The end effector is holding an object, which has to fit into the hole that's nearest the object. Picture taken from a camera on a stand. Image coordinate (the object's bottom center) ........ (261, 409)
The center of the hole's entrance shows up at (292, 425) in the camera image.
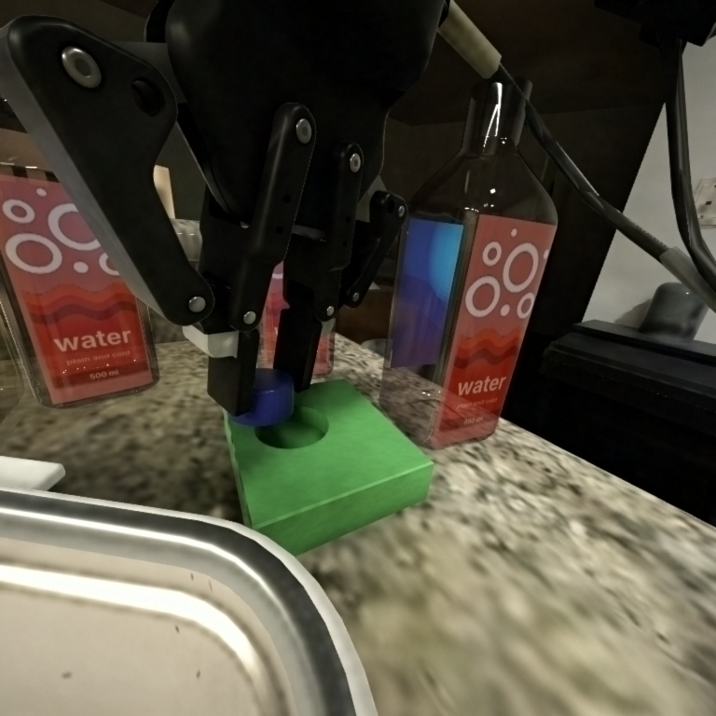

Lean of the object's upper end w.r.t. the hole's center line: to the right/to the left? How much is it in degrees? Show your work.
Bottom at (261, 409)
10 mm back along its center line: (261, 390)
If it were straight, that would be at (260, 391)
The difference has a component of 1.0 px to the right
At about 2.19 px/mm, that's 1.0 / 2.19 = 0.5 mm
Its upper end leans asin(0.5 / 10) = 3° that way, so its bottom points to the left
Final answer: Right, 3°
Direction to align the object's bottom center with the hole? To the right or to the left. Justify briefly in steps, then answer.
Bottom at (261, 409), hole at (292, 425)
Gap along the axis ≈ 3.4 mm
Pushed straight in, it lands at (261, 415)
Its miss has a component of 30.9 px to the left
Scale that way ≈ 2.14 px/mm
Offset = 30.9 / 2.14 = 14.4 mm
Final answer: Right
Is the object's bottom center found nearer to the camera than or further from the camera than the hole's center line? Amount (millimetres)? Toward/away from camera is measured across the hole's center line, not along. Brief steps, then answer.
Bottom at (261, 409), hole at (292, 425)
Gap along the axis ≈ 3.4 mm
Pushed straight in, it lands at (261, 415)
Its miss has a component of 11.9 px further from the camera
Scale that way ≈ 1.16 px/mm
Offset = 11.9 / 1.16 = 10.3 mm
Final answer: Further, 10.3 mm
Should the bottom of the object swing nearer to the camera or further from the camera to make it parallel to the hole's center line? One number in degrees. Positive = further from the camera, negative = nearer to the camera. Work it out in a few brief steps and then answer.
Bottom at (261, 409)
10 mm back along its center line: (261, 390)
If it were straight, that would be at (260, 391)
The difference has a component of 0.5 px further from the camera
At about 0.99 px/mm, that's 0.5 / 0.99 = 0.5 mm
Its upper end leans asin(0.5 / 10) = 3° that way, so its bottom points nearer to the camera
Final answer: 3
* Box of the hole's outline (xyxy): [254, 406, 328, 448]
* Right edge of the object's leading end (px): (293, 408)
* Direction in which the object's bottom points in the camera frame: [-0.11, 0.95, 0.30]
